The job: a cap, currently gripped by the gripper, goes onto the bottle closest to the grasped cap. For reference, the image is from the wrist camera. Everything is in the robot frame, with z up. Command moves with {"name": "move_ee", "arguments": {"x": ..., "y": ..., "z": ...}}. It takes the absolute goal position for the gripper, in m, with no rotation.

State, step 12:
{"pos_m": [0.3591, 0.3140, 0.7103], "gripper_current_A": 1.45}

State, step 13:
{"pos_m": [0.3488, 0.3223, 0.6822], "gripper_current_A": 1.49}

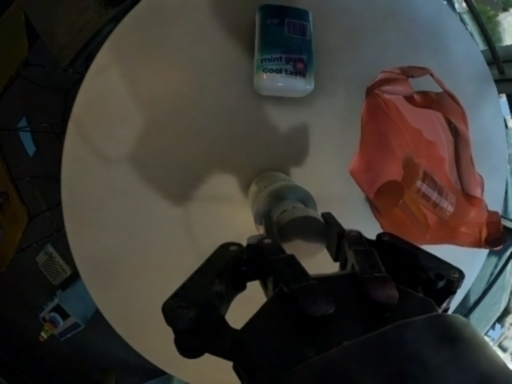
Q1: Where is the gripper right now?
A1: [0.3488, 0.3223, 0.6822]
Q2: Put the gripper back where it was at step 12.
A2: {"name": "move_ee", "arguments": {"x": 0.3591, "y": 0.3140, "z": 0.7103}}
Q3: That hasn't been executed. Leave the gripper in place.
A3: {"name": "move_ee", "arguments": {"x": 0.3488, "y": 0.3223, "z": 0.6822}}
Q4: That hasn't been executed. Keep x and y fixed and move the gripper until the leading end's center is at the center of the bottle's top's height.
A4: {"name": "move_ee", "arguments": {"x": 0.3488, "y": 0.3223, "z": 0.6750}}
